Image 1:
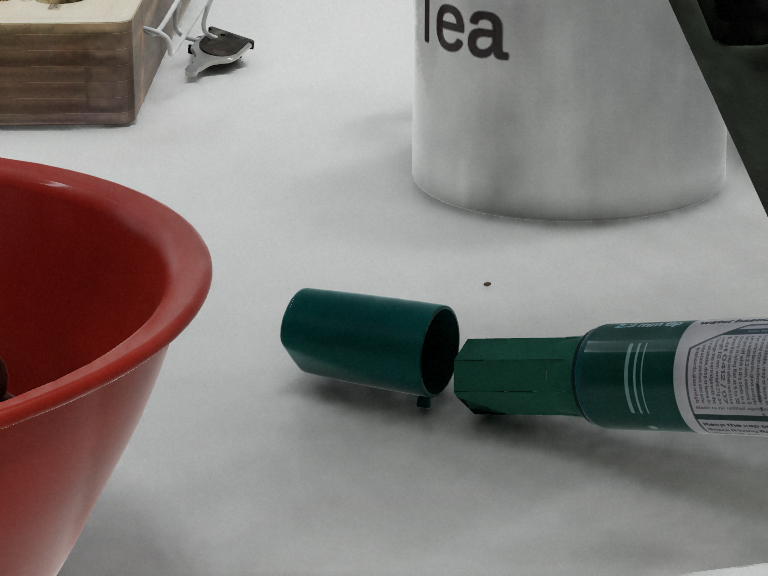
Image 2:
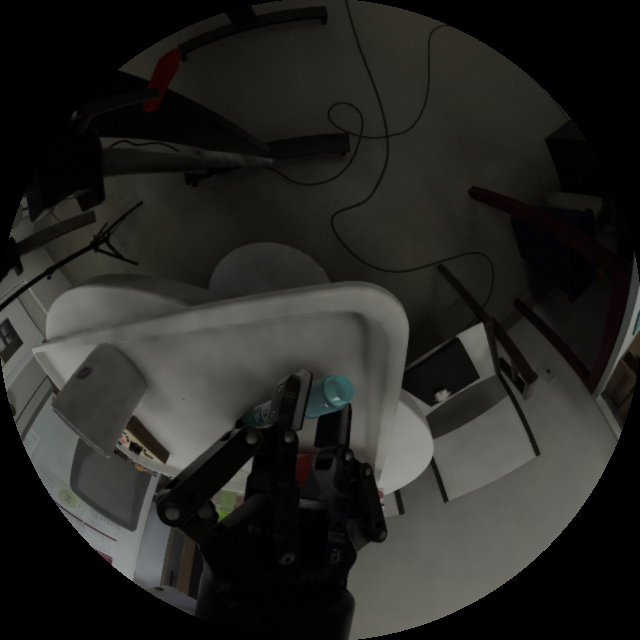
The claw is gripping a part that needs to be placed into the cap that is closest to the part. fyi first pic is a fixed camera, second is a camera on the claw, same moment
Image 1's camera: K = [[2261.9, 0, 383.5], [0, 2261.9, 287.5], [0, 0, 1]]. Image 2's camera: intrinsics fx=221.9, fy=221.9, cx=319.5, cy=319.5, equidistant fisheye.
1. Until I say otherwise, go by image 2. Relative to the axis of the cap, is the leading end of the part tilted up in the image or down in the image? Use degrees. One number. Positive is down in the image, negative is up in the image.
-13

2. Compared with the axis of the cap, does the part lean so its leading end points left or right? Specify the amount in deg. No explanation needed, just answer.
9° left

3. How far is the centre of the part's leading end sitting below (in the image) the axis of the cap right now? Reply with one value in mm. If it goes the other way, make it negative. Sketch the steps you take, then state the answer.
Leading end at (247, 420), cap at (243, 426)
Gap along the axis ≈ 8.4 mm
Pushed straight in, it lands at (245, 423)
Its miss has a component of 3.0 px up in the image
Scale that way ≈ 0.85 px/mm
Offset = 3.0 / 0.85 = 3.5 mm
So: -3.5
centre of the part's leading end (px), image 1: (476, 376)
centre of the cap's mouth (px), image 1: (439, 351)
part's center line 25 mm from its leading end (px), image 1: (583, 376)
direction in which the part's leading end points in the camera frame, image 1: [-0.77, 0.03, 0.63]
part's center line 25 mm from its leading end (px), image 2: (258, 417)
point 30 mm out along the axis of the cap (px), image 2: (253, 414)
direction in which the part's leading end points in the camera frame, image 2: [-0.65, 0.47, 0.60]
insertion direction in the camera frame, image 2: [-0.53, 0.70, 0.48]
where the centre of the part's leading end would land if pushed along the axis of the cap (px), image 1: (437, 370)
